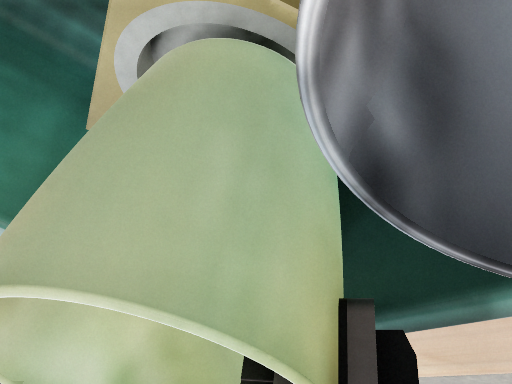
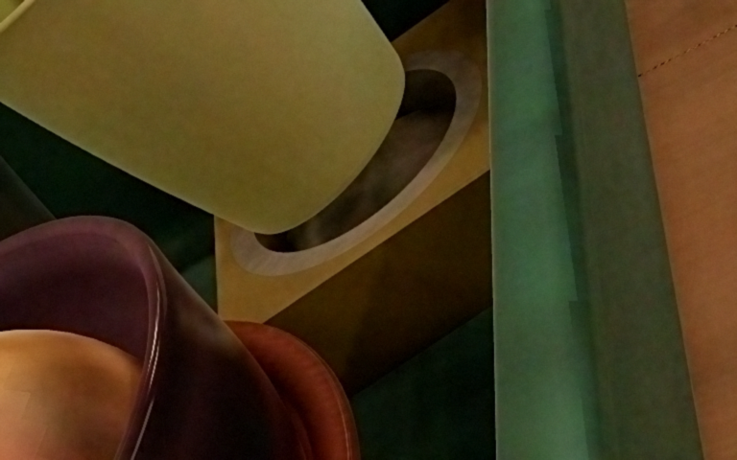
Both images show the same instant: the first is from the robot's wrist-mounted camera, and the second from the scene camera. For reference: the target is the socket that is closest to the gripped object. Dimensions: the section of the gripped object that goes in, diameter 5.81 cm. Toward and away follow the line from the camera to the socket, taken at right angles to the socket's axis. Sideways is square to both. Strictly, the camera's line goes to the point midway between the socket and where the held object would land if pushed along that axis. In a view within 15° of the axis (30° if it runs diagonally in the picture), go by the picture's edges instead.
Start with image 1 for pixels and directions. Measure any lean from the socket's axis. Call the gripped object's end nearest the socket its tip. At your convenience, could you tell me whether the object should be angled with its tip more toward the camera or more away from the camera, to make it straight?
Toward

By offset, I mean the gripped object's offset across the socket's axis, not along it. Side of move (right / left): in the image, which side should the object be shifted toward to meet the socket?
Left

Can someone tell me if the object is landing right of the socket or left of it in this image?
It's landing right of it.

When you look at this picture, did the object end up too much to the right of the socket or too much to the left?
right

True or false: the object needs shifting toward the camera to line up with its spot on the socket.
False

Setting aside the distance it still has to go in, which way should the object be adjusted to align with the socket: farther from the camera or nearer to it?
Farther
